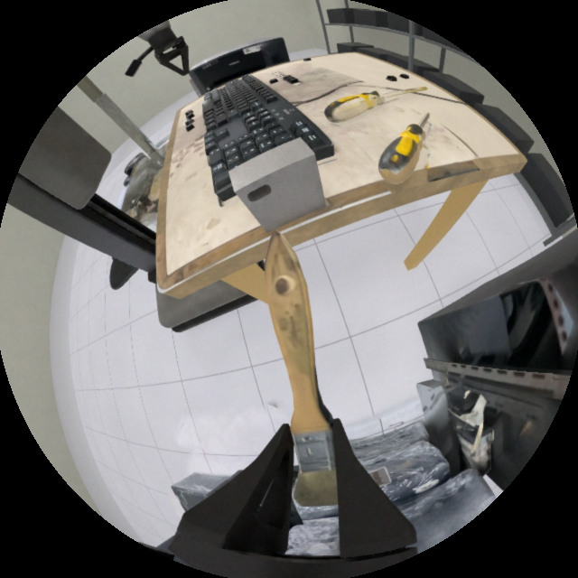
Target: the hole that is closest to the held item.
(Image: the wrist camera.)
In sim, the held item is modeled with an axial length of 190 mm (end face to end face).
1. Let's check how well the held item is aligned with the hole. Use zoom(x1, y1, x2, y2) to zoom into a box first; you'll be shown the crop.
zoom(160, 140, 350, 330)
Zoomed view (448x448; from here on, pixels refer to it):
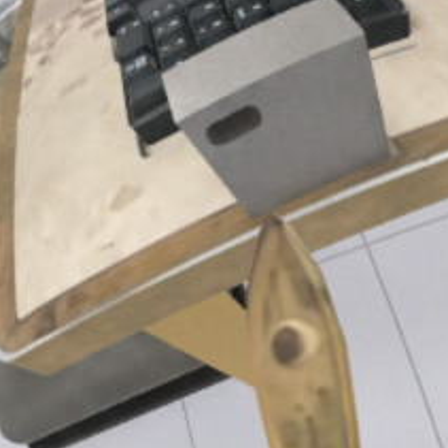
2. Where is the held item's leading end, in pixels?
(272, 216)
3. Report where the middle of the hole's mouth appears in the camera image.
(234, 126)
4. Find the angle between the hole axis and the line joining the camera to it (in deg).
44°
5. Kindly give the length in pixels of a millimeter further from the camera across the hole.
2.4
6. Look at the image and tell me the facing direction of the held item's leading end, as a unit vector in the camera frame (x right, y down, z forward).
[-0.18, -0.97, 0.18]
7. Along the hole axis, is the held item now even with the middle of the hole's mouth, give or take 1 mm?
no
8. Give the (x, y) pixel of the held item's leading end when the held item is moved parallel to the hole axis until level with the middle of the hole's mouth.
(235, 126)
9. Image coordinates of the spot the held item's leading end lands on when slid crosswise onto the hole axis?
(271, 216)
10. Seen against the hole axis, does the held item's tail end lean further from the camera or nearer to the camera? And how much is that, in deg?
further, 7°
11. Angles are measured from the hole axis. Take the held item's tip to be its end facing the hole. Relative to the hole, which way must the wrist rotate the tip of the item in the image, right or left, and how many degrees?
Left, 10 degrees
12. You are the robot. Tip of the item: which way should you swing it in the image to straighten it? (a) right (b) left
b
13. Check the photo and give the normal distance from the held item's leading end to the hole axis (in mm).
0.5 mm
